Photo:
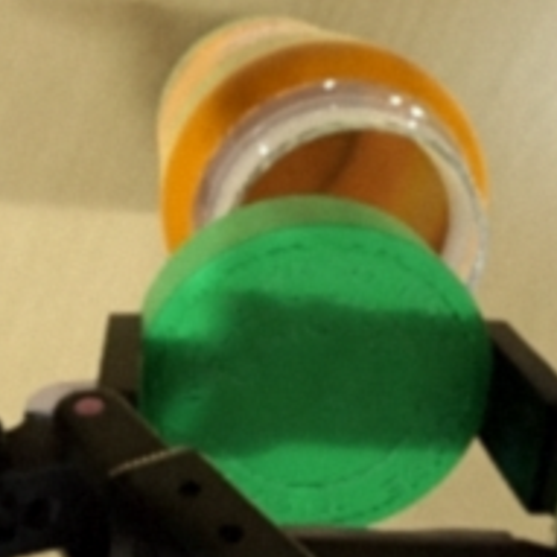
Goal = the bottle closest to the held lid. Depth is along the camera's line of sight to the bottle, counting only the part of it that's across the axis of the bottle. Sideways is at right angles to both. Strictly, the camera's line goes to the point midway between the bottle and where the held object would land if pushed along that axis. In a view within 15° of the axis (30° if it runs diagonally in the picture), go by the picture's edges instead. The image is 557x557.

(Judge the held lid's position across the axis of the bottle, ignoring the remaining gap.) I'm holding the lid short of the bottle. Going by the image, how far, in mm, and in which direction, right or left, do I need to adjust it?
21.1 mm, right
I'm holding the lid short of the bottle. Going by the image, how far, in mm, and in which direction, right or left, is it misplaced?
21.1 mm, left
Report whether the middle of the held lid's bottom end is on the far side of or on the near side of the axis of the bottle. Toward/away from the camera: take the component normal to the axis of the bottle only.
Far side
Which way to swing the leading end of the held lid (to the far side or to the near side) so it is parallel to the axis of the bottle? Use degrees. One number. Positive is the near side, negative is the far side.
-1
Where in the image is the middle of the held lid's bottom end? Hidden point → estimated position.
(296, 352)
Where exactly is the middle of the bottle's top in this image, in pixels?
(352, 254)
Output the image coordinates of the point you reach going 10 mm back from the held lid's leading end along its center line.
(304, 375)
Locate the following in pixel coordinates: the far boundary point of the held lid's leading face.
(363, 470)
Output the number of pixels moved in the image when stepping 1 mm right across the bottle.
4.5
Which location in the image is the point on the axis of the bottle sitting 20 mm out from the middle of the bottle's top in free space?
(375, 286)
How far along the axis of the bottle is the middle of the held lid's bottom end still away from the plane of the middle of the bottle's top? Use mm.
18.3 mm
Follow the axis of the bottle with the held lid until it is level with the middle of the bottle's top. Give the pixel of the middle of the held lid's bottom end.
(282, 318)
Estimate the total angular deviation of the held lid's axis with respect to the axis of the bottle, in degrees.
1°
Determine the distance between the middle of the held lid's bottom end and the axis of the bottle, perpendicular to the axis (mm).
22.0 mm
